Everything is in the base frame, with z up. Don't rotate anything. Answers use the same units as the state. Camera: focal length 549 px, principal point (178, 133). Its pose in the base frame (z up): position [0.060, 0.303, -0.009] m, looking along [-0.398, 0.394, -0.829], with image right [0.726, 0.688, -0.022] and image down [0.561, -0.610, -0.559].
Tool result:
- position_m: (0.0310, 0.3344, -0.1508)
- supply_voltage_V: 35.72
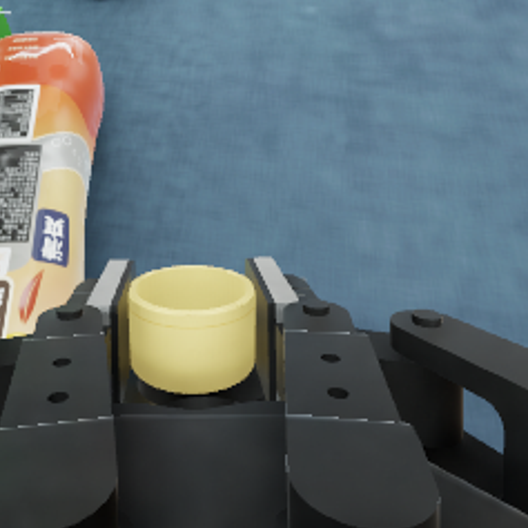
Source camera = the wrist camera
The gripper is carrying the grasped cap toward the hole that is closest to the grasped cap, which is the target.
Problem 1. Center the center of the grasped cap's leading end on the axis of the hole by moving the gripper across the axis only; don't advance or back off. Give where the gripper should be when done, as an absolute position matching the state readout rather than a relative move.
(0.0333, 0.3354, -0.1494)
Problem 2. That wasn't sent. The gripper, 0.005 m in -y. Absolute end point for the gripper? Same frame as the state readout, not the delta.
(0.0310, 0.3294, -0.1508)
